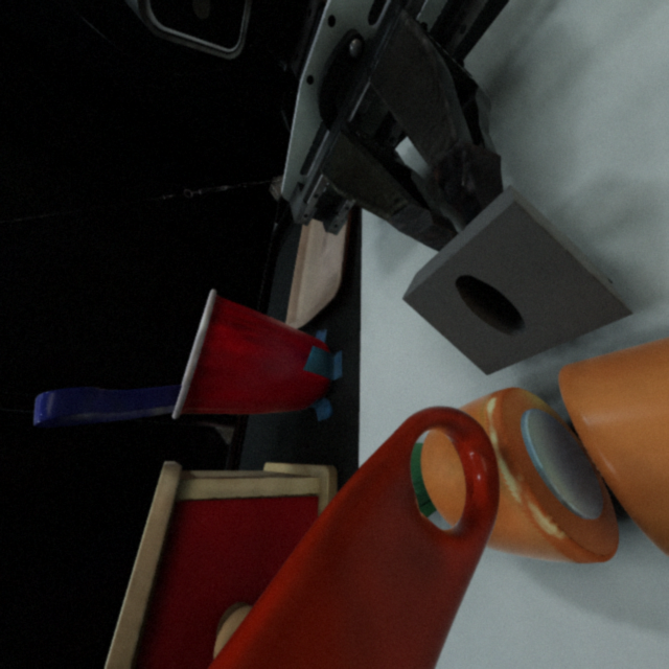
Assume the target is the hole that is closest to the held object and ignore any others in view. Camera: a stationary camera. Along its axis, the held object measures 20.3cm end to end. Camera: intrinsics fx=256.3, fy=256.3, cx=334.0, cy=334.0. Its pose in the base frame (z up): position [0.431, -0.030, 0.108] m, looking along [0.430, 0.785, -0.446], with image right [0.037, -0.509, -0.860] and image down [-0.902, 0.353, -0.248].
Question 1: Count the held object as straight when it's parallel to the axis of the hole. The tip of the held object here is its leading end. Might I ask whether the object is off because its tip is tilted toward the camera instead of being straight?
No
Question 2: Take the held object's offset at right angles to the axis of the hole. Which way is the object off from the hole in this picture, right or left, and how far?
Left, 3 mm
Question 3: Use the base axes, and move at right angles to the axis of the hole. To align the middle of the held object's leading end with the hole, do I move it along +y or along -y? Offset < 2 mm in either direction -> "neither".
-y
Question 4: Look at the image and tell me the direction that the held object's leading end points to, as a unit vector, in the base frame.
[0.68, 0.02, -0.73]
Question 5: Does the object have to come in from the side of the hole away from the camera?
Yes
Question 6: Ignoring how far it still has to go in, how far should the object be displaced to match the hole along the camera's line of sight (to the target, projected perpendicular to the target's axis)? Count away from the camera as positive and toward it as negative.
-10 mm
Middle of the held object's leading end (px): (467, 423)
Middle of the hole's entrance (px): (489, 306)
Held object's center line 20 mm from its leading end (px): (428, 501)
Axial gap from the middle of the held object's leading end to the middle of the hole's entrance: 0.033 m
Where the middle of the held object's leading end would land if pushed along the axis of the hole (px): (476, 336)
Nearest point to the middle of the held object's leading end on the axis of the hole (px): (485, 391)
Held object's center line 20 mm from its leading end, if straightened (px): (457, 523)
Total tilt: 15°
